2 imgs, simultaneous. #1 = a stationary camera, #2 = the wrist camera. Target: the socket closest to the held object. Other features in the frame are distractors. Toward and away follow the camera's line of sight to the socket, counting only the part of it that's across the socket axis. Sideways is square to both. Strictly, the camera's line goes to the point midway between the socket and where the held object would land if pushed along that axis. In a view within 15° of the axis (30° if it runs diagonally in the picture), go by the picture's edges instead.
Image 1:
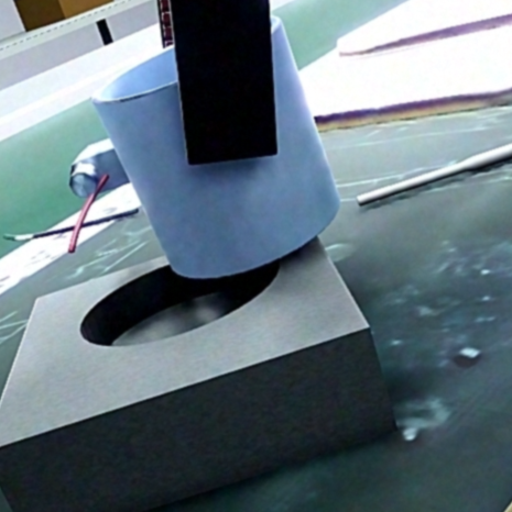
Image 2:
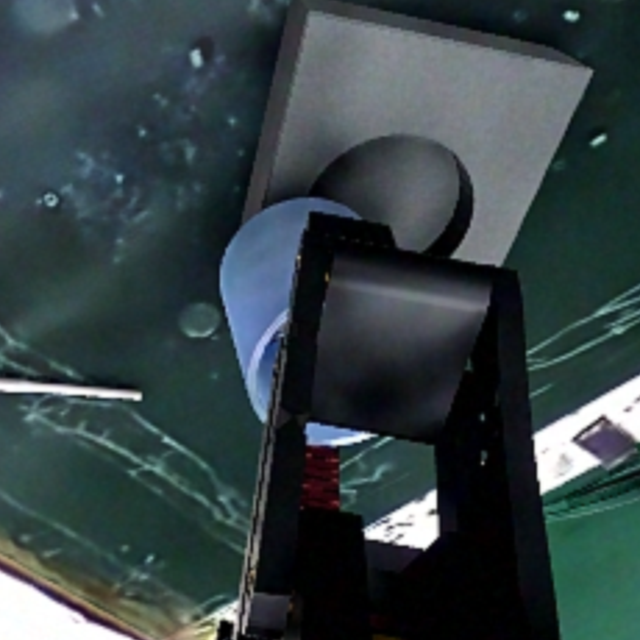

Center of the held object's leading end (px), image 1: (254, 230)
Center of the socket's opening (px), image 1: (178, 293)
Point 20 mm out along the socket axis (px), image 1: (155, 230)
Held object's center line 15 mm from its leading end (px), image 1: (236, 187)
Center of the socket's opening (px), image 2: (387, 219)
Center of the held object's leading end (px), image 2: (299, 272)
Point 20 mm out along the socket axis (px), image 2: (405, 249)
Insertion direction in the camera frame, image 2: [-0.12, -0.55, 0.83]
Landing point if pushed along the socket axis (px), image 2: (297, 266)
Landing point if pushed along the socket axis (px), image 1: (257, 242)

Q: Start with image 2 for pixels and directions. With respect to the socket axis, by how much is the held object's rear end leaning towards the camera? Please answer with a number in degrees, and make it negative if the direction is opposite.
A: 1

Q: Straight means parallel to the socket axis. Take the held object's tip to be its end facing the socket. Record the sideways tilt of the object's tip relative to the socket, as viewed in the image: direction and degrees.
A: Left, 6°

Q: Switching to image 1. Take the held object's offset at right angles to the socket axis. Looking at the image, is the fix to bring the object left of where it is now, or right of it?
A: The fix is to bring it left.

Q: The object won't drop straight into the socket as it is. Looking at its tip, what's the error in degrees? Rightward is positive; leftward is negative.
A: +4°
